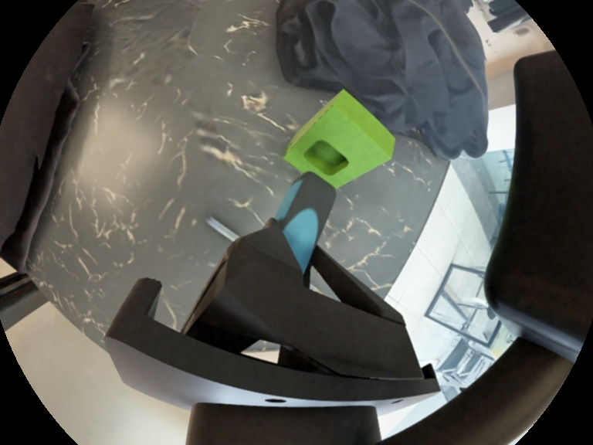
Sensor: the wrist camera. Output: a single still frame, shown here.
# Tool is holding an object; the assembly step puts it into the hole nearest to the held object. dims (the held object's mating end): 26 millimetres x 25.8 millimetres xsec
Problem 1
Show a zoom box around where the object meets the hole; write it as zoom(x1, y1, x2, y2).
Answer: zoom(230, 120, 370, 260)
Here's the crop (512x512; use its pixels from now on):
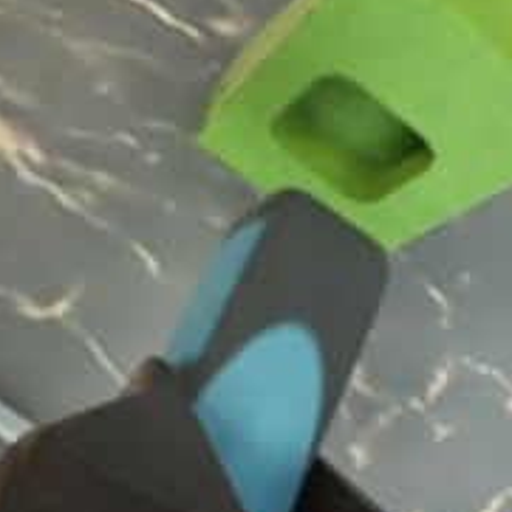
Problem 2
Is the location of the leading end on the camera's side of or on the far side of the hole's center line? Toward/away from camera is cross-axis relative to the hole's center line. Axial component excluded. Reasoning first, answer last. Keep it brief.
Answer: Leading end at [317, 228], hole at [349, 142]
Gap along the axis ≈ 17.7 mm
Pushed straight in, it lands at [350, 162]
Its miss has a component of 17.2 px away from the camera
Scale that way ≈ 3.46 px/mm
Offset = 17.2 / 3.46 = 5.0 mm
=> far side
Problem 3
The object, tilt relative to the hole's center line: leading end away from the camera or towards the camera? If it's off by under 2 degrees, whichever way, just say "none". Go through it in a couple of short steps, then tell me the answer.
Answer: If it were straight, the object would be seen about 54° from end-on
It's seen about 61° from end-on
Its tail end leans 61 - 54 = 7° away from the camera, so its leading end points towards the camera
=> towards
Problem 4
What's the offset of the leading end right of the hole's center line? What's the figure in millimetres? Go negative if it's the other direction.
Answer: 1.9
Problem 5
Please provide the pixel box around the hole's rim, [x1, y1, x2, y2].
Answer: [258, 62, 447, 211]
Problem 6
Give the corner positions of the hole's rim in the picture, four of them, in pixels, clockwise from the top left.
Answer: [258, 131], [332, 62], [447, 158], [362, 211]
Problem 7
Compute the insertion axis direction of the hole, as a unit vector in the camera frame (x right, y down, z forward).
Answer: [0.41, -0.82, 0.41]
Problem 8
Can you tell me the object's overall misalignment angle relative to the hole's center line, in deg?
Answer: 8
